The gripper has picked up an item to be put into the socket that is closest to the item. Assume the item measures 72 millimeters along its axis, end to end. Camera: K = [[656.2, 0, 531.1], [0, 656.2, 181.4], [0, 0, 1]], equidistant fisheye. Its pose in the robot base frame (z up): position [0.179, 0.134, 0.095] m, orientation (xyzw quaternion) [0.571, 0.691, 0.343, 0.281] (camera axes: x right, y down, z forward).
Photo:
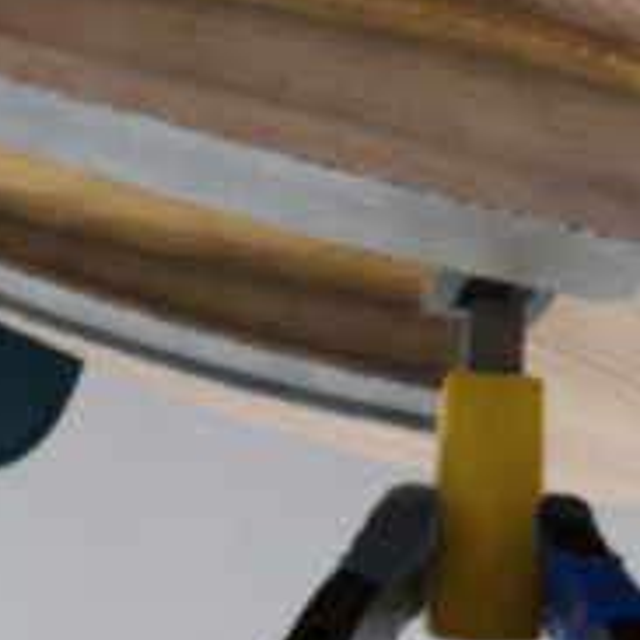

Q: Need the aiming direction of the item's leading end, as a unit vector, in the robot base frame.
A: [0.00, 0.02, -1.00]
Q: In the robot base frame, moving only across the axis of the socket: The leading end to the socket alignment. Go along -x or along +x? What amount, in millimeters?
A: -x, 0.3 mm
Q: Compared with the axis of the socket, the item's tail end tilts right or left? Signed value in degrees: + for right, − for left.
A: -1
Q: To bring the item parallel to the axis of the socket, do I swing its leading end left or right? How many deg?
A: left, 1 degree
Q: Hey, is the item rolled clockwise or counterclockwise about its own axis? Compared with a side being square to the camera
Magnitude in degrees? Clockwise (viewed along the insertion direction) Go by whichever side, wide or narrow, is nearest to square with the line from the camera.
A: Unclear from this view: probably between 29 degrees clockwise and 2 degrees counterclockwise. A closer look or another angle would help.
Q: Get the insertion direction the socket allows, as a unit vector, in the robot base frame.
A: [0.00, 0.00, -1.00]
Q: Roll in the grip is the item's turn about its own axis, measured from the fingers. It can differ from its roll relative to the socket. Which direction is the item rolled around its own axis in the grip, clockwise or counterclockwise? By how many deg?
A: Can't tell exactly from this view: somewhere between 23 degrees clockwise and 8 degrees counterclockwise. I'd look again from closer, or from another side.
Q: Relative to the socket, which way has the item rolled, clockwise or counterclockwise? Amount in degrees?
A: Hard to tell from this view: probably between 11 degrees clockwise and 20 degrees counterclockwise. A closer look or another angle would help.
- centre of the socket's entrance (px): (492, 297)
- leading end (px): (493, 309)
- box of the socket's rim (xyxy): [452, 276, 534, 315]
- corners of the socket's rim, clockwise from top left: (468, 276), (534, 287), (514, 315), (452, 305)
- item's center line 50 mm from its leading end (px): (483, 533)
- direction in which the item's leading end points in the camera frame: [0.02, -0.79, 0.61]
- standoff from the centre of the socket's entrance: 3.1 mm
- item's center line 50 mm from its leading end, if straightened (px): (489, 533)
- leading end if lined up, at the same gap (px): (492, 309)
